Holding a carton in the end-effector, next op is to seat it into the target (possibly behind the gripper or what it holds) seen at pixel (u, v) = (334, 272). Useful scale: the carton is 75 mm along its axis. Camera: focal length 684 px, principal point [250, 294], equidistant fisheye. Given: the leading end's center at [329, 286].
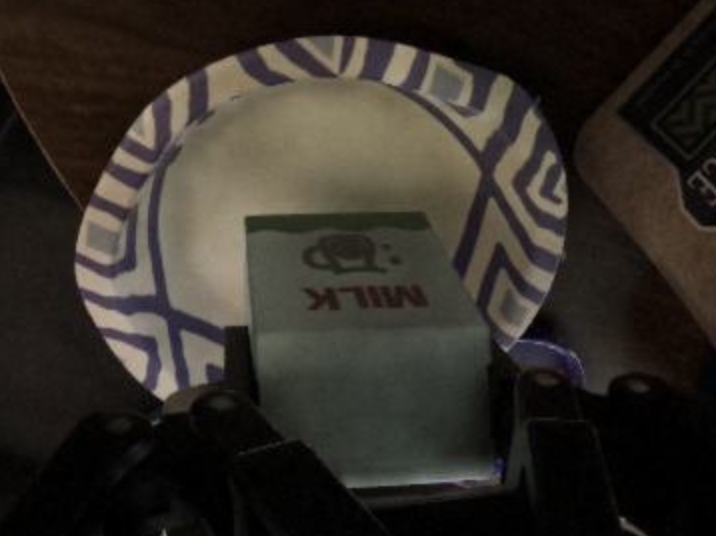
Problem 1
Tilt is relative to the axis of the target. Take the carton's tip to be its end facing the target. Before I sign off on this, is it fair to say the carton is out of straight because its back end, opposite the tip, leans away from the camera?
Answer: No
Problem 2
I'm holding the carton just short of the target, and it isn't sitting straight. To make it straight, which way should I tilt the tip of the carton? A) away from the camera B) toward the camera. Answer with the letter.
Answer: B
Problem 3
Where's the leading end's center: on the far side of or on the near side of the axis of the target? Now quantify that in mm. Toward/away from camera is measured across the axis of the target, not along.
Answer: far side, 1 mm
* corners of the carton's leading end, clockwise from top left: [242, 212], [422, 209], [402, 348], [244, 355]
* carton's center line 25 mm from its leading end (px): [342, 338]
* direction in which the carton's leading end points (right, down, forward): [-0.05, -0.56, 0.82]
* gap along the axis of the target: 5 mm
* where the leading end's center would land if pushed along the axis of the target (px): [326, 276]
